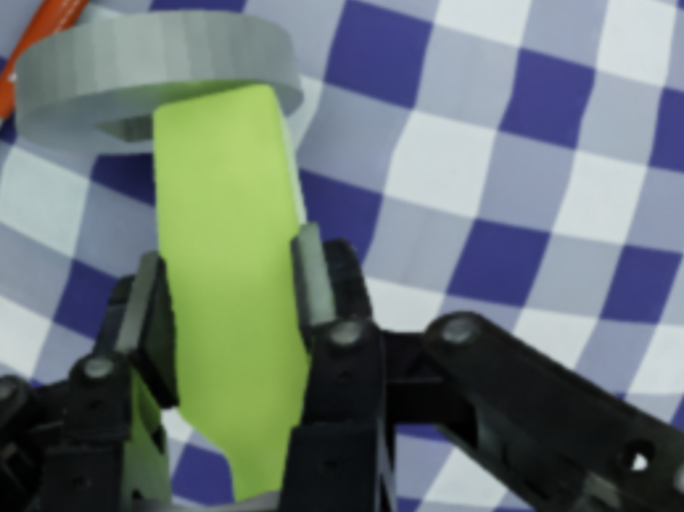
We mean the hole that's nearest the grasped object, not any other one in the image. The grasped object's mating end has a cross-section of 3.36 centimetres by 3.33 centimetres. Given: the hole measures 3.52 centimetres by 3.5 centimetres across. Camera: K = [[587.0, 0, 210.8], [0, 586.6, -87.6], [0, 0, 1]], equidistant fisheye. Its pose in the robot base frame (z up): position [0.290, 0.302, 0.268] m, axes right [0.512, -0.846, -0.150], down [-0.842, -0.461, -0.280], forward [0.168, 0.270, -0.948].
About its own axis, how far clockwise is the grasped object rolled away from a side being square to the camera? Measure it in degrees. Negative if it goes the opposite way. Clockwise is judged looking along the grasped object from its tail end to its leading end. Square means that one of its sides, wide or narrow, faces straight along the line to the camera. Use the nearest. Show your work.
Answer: Across its leading end, its midline runs from [169, 129] to [279, 105]
Square to the camera, that would run from [167, 124] to [280, 110]
So it's rolled about 11° counterclockwise
Final answer: -11
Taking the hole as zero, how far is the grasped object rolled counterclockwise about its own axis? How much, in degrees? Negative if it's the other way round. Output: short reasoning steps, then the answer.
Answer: Across its leading end, its midline runs from [169, 129] to [279, 105]
Matched to the hole, that would run from [169, 128] to [279, 106]
So it's rolled about 1° counterclockwise
Final answer: 1
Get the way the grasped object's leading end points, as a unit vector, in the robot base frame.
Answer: [0.63, 0.58, -0.51]
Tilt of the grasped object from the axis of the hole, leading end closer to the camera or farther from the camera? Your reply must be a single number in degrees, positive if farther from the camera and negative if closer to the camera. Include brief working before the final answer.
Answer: If it were straight, the grasped object would be seen about 77° from end-on
It's seen about 62° from end-on
Its tail end leans 77 - 62 = 15° closer to the camera, so its leading end points farther from the camera
Final answer: 15
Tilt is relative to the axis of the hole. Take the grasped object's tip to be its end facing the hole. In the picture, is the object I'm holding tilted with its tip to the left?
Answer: No
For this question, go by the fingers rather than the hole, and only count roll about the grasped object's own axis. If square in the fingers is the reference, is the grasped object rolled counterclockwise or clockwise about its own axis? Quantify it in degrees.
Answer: 2° counterclockwise
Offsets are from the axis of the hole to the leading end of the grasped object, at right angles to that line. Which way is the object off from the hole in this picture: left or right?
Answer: right
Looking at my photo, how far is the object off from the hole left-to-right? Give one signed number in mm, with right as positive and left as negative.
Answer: +18.8 mm
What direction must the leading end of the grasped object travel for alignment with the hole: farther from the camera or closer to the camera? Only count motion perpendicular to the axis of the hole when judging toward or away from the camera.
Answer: farther
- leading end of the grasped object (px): [224, 118]
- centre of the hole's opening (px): [161, 126]
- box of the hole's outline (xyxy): [87, 104, 226, 143]
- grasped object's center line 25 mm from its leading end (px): [233, 198]
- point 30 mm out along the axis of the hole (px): [173, 219]
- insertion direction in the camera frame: [-0.15, -0.83, 0.54]
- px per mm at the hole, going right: 3.2
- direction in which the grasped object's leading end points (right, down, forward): [-0.09, -0.66, 0.75]
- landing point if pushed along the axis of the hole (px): [221, 104]
